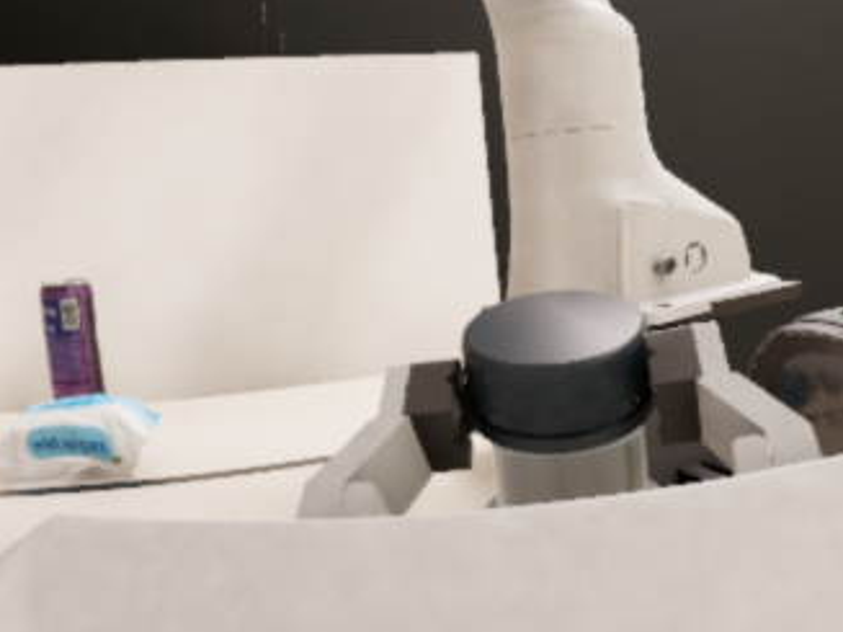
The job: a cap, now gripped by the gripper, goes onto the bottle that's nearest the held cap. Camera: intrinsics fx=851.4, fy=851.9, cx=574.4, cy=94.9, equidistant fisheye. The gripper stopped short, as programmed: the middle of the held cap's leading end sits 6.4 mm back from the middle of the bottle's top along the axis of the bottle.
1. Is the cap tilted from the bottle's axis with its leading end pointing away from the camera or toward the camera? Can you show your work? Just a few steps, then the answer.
If it were straight, the cap would be seen about 75° from end-on
It's seen about 60° from end-on
Its upper end leans 75 - 60 = 15° toward the camera, so its leading end points away from the camera
Answer: Away

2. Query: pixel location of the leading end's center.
(562, 404)

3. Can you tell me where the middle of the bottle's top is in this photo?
(566, 432)

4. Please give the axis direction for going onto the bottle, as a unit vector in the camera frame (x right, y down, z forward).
[0.10, 0.99, -0.10]

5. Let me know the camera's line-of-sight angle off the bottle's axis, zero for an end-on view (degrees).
73°

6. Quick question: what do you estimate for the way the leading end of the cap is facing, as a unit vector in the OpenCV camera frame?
[0.09, 0.98, 0.16]

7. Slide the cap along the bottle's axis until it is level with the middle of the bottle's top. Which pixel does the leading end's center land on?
(565, 432)

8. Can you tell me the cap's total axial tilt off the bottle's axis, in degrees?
15°
